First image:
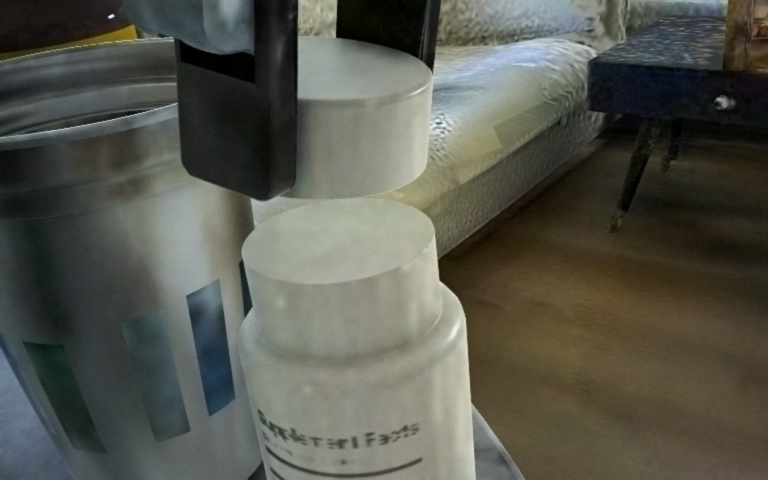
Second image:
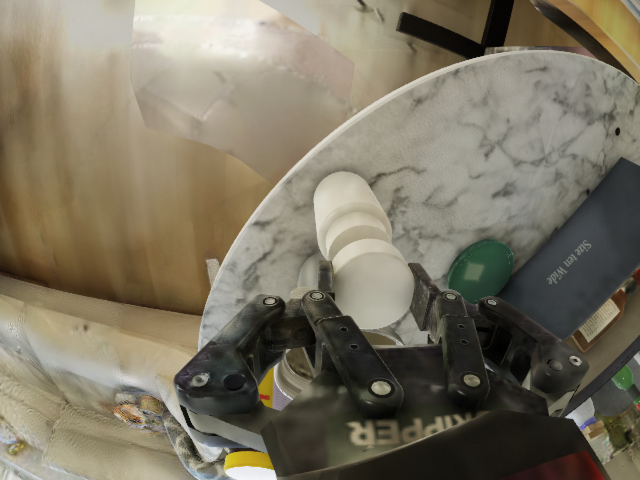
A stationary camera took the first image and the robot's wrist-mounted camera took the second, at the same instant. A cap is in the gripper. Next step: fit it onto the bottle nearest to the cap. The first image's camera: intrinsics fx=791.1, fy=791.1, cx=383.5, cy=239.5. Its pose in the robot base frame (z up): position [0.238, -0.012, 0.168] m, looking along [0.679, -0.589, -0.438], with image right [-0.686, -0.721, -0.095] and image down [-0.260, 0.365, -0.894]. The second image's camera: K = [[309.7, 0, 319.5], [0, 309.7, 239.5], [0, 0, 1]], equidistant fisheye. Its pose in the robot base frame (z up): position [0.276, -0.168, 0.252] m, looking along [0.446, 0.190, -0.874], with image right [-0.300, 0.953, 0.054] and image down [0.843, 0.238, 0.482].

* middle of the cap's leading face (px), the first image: (314, 153)
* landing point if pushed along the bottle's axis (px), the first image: (326, 235)
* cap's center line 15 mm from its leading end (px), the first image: (315, 82)
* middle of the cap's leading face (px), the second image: (368, 277)
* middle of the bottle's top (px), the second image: (361, 255)
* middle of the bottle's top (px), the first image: (337, 235)
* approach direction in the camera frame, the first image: [0.09, 0.89, 0.44]
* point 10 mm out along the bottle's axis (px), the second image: (364, 264)
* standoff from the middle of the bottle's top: 18.8 mm
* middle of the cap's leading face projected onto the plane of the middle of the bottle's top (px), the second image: (362, 259)

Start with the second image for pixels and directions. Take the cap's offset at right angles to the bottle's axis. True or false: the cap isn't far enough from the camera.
False

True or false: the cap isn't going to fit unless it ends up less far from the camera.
True
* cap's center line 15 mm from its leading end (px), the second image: (372, 290)

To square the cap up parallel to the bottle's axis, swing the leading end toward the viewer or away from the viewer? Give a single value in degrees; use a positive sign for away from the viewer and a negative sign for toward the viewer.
-9

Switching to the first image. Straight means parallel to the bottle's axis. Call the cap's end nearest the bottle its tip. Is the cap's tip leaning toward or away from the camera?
It's leaning away from the camera.

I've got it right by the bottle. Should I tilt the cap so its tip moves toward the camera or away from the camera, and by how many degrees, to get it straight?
Tip toward the camera, 3°
